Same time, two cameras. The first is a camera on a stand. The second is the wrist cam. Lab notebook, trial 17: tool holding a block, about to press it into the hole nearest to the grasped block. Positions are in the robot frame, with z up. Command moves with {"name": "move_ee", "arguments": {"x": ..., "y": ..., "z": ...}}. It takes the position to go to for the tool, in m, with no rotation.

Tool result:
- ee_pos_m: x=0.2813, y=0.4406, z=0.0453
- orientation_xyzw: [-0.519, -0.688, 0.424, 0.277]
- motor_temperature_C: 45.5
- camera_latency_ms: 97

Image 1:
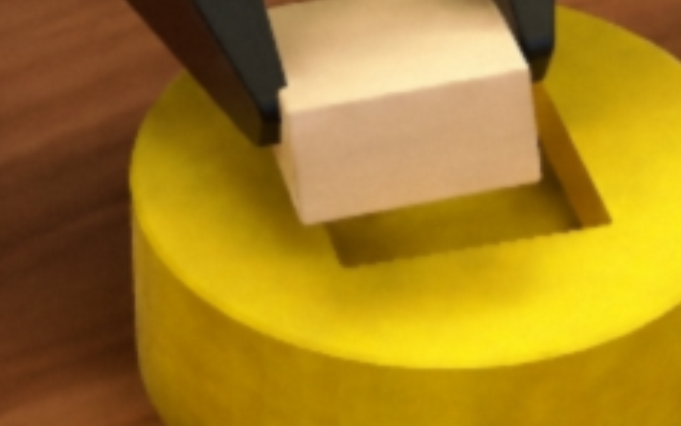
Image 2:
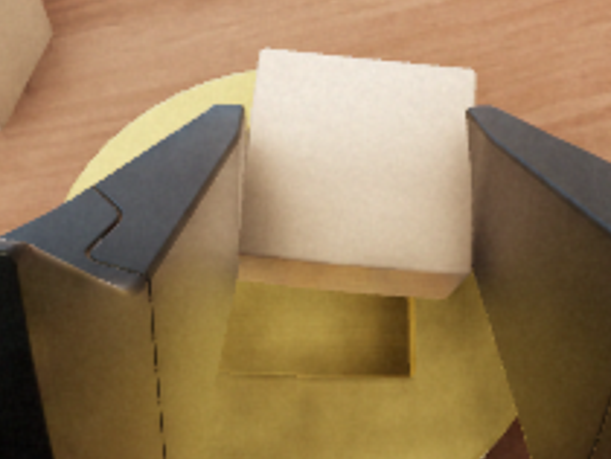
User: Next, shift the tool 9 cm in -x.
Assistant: {"name": "move_ee", "arguments": {"x": 0.1913, "y": 0.4406, "z": 0.0453}}
